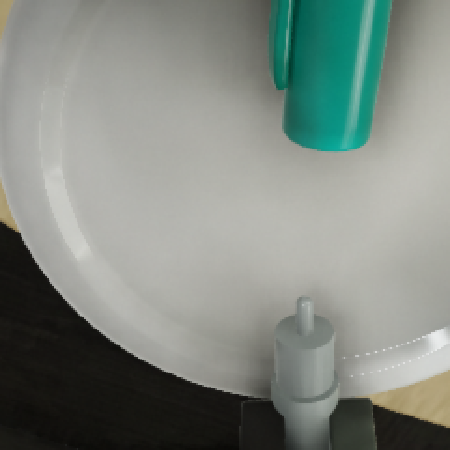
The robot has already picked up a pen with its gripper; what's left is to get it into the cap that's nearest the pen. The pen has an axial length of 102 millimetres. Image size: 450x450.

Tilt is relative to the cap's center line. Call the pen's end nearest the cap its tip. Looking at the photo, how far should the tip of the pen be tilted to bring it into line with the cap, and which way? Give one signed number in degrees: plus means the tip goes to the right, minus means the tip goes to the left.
6°
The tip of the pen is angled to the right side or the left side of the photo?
It is angled to the left side.
